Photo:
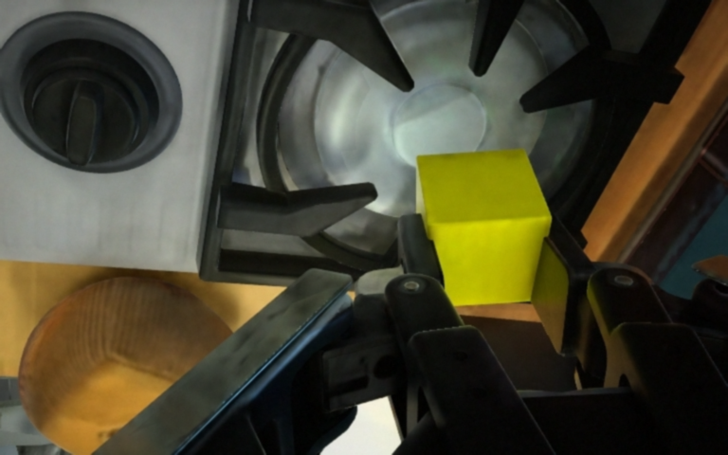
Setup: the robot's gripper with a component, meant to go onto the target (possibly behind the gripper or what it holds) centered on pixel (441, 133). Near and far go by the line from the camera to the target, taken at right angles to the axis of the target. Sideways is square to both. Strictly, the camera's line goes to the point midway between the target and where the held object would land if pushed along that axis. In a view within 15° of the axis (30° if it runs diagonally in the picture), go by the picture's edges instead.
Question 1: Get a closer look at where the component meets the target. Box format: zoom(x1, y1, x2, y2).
zoom(350, 10, 640, 300)
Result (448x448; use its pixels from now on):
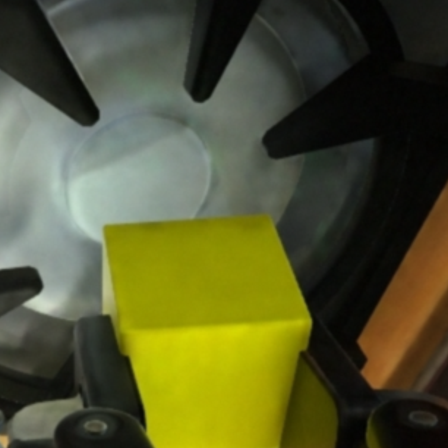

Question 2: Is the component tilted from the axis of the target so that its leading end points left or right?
right

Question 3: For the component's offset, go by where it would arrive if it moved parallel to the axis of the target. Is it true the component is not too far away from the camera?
No

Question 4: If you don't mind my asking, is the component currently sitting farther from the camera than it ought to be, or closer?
farther

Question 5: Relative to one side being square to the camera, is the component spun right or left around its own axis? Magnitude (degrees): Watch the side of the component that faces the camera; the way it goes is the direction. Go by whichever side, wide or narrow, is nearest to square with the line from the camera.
right, 14°

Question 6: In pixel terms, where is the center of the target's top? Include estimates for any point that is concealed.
[142, 190]

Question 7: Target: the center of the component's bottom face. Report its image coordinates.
[181, 284]

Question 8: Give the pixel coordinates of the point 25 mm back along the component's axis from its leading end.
[205, 378]

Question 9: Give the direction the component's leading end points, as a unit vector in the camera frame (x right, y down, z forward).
[-0.04, -0.66, 0.75]

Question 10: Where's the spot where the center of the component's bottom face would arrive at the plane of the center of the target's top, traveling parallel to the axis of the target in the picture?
[134, 200]

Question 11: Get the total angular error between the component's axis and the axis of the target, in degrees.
10°
